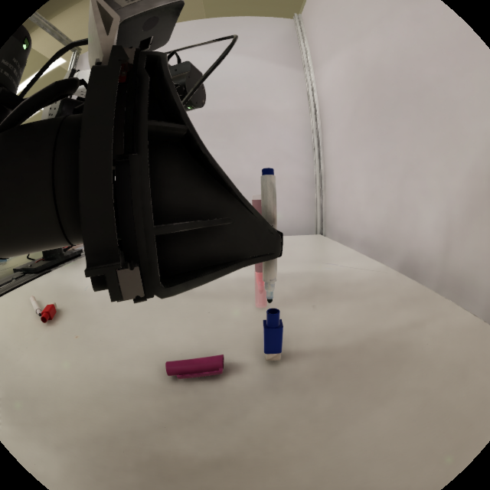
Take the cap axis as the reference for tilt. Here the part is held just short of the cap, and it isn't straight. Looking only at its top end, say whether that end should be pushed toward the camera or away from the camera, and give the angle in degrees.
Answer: Toward the camera, 5°

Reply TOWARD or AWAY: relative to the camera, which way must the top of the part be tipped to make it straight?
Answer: TOWARD

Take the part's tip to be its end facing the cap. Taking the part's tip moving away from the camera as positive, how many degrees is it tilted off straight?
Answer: -5°

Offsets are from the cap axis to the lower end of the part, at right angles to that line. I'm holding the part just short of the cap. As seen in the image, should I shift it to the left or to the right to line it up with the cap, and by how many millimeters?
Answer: To the right, 2.2 mm

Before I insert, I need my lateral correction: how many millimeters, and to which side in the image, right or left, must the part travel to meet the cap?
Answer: 2.2 mm, right

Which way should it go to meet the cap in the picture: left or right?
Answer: Right

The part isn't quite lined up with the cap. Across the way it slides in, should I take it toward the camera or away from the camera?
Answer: toward
